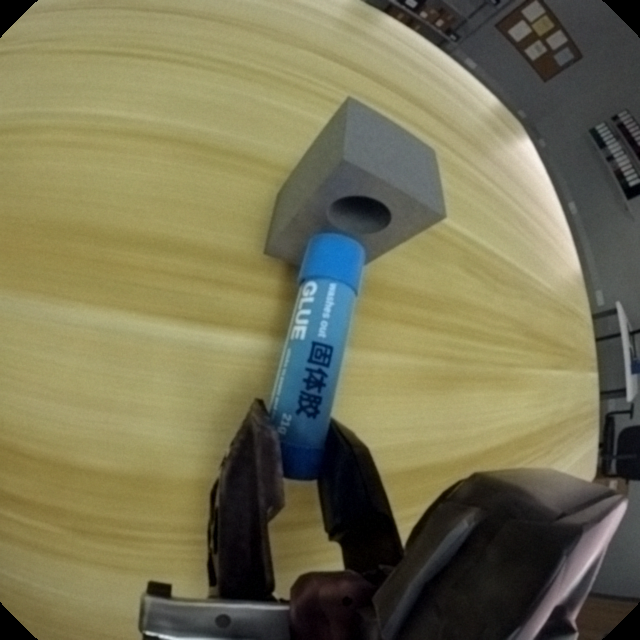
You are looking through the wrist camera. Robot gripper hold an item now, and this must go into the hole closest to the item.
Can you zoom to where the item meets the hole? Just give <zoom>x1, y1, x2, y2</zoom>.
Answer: <zoom>180, 130, 530, 480</zoom>
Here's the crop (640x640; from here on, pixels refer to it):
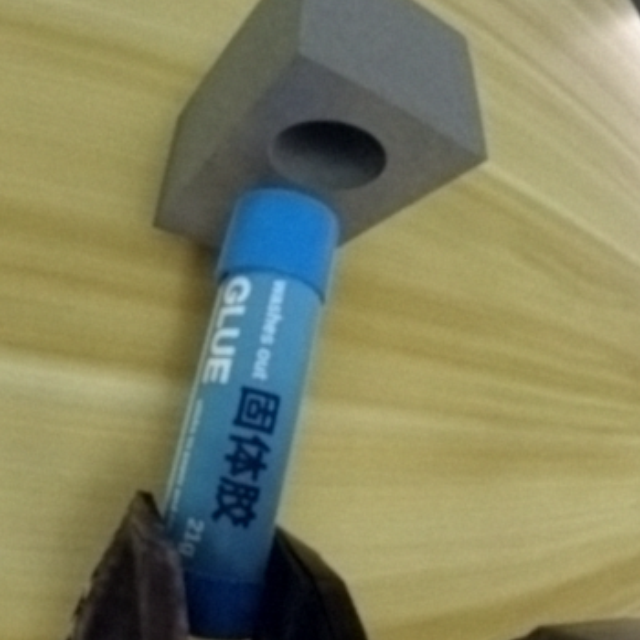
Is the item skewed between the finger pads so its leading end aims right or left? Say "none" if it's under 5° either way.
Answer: none
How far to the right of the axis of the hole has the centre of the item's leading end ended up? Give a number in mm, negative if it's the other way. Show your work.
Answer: Leading end at (287, 219), hole at (327, 158)
Gap along the axis ≈ 10.6 mm
Pushed straight in, it lands at (290, 184)
Its miss has a component of 35.5 px left
Scale that way ≈ 4.0 px/mm
Offset = 35.5 / 4.0 = 8.9 mm
Answer: -8.9
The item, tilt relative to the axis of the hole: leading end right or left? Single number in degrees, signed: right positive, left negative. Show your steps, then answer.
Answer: Leading end at (287, 219)
50 mm back along its center line: (241, 412)
If it were straight, that would be at (267, 417)
The difference has a component of 26.3 px left
At about 4.54 px/mm, that's 26.3 / 4.54 = 5.8 mm
Its back end leans asin(5.8 / 50) = 7° that way, so its leading end points right
Answer: 7
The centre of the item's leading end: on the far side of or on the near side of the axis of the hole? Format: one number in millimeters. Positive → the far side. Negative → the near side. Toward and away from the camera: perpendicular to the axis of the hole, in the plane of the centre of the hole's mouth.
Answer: 12.6
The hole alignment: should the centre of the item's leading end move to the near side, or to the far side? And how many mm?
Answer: 12.6 mm to the near side
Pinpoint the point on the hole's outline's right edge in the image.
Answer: (386, 164)
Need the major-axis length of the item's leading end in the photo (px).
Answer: 105
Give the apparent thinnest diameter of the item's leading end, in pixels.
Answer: 53
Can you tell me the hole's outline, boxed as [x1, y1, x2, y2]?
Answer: [268, 120, 386, 190]
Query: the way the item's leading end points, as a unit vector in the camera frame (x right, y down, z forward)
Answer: [0.22, -0.93, 0.29]
